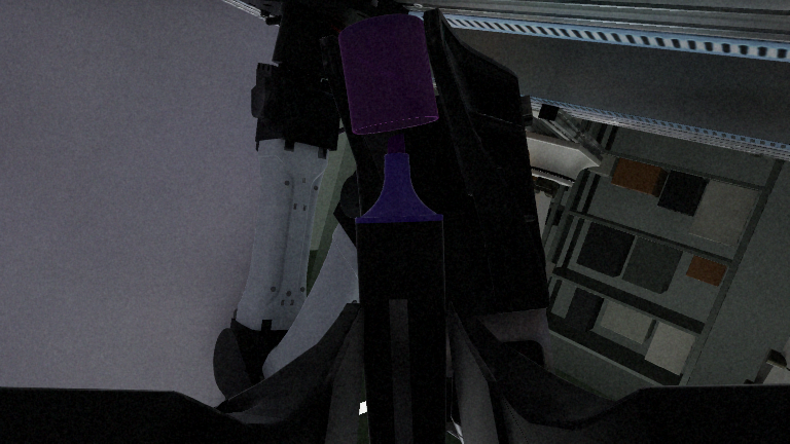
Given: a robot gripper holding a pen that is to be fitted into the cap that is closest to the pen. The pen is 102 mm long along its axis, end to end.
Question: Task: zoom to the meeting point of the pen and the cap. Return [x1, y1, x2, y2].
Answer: [320, 80, 460, 220]
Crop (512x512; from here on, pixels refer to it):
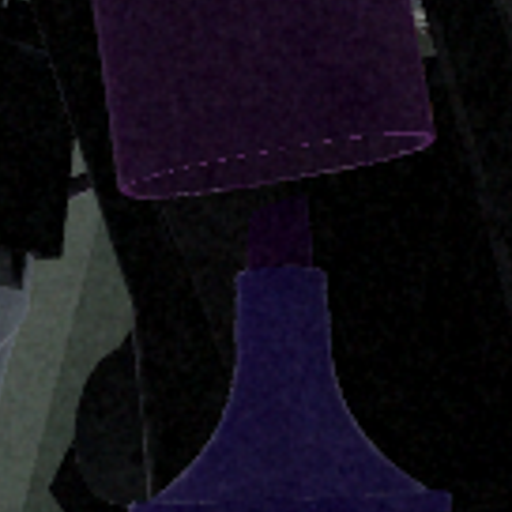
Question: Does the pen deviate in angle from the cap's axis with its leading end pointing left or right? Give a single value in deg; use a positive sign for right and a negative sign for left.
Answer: 7
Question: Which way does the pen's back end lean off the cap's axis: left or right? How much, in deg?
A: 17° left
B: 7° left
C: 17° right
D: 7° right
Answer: B
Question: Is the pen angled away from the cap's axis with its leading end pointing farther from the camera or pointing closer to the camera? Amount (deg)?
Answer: farther, 1°
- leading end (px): (278, 194)
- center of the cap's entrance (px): (277, 166)
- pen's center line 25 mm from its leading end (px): (289, 486)
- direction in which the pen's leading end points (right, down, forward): [-0.04, -1.00, -0.02]
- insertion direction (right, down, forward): [-0.16, -0.99, -0.04]
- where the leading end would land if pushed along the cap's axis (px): (274, 170)
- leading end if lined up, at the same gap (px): (281, 190)
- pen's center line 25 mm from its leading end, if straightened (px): (324, 483)
